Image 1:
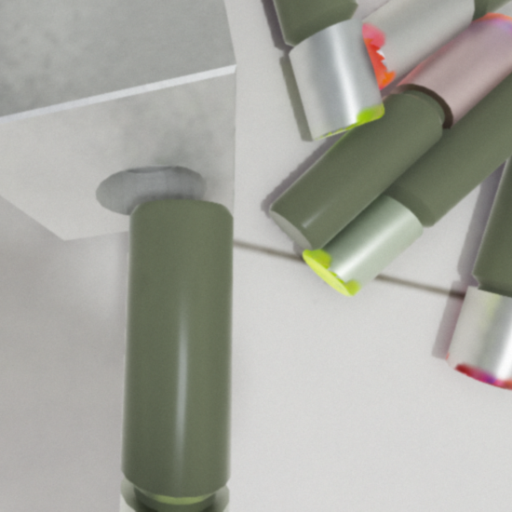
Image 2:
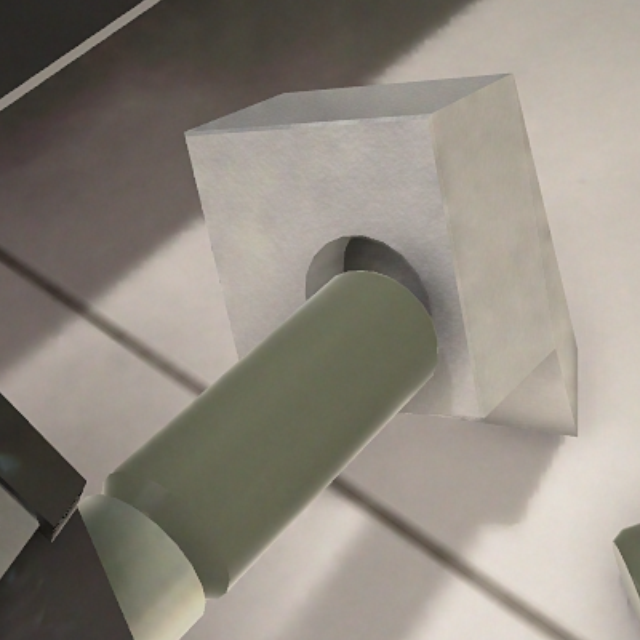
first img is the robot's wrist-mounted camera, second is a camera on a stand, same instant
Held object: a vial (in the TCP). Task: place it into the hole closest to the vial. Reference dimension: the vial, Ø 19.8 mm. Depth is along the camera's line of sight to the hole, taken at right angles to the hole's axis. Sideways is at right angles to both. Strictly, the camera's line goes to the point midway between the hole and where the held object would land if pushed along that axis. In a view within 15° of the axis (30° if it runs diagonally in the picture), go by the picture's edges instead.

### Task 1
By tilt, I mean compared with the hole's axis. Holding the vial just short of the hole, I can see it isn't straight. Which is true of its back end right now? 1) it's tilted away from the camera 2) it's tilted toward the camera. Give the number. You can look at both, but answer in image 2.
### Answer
1
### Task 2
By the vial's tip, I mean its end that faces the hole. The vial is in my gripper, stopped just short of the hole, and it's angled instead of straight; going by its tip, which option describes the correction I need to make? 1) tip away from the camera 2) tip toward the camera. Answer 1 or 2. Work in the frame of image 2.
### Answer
1
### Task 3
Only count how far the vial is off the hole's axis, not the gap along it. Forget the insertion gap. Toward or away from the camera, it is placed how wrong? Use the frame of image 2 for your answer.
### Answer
Too much toward the camera
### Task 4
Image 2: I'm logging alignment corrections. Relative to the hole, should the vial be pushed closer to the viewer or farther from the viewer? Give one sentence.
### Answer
It should be pushed farther from the viewer.
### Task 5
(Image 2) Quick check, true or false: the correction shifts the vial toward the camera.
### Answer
False
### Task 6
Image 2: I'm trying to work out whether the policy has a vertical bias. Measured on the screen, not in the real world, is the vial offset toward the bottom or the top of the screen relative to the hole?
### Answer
Bottom
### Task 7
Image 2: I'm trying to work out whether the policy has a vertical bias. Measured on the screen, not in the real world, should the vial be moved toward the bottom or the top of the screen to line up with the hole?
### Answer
Top
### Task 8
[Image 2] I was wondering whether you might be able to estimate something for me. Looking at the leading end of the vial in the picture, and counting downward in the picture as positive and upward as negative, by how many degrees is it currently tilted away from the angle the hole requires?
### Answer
-6°
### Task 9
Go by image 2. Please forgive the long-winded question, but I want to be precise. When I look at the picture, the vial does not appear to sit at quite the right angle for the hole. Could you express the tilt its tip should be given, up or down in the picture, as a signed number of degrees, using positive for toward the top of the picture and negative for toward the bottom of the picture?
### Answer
-6°
